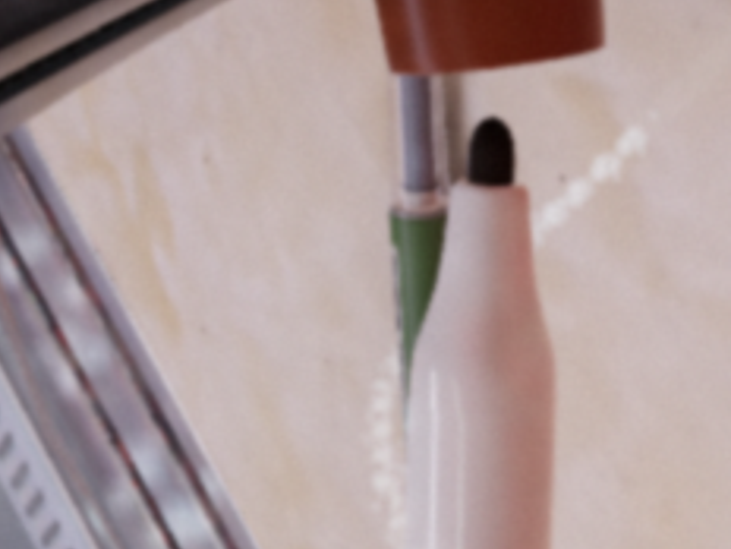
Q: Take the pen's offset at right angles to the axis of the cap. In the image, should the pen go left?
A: No
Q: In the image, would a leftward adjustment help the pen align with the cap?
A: No
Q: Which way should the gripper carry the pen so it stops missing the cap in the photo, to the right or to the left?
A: It should carry it to the right.
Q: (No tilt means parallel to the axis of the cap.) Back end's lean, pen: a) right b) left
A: b
